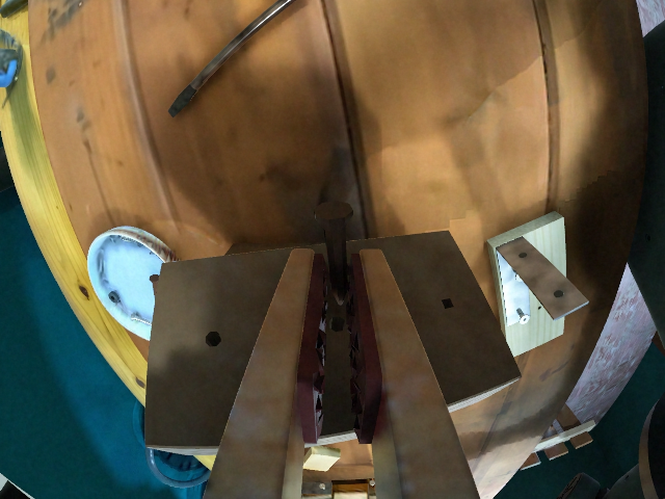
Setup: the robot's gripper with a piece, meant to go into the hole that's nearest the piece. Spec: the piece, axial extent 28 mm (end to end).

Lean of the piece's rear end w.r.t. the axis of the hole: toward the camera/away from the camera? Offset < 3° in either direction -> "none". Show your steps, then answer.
Leading end at x=340, y=303
20 mm back along its center line: x=335, y=240
If it were straight, that would be at x=347, y=255
The difference has a component of 15.2 px away from the camera
At about 3.5 px/mm, that's 15.2 / 3.5 = 4.3 mm
Its rear end leans asin(4.3 / 20) = 12° that way, so its leading end points toward the camera
Answer: Away
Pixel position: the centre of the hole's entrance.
x=337, y=324
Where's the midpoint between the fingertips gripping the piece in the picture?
x=336, y=283
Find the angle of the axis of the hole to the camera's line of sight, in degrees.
27°
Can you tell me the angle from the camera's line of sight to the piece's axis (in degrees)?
44°
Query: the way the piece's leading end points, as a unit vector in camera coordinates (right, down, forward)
[0.07, 0.81, 0.58]
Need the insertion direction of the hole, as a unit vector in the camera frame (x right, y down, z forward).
[-0.05, 0.65, 0.76]
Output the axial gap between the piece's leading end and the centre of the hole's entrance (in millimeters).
11.8 mm
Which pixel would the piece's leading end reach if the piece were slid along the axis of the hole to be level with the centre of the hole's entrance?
x=337, y=324
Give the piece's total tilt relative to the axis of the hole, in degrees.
15°
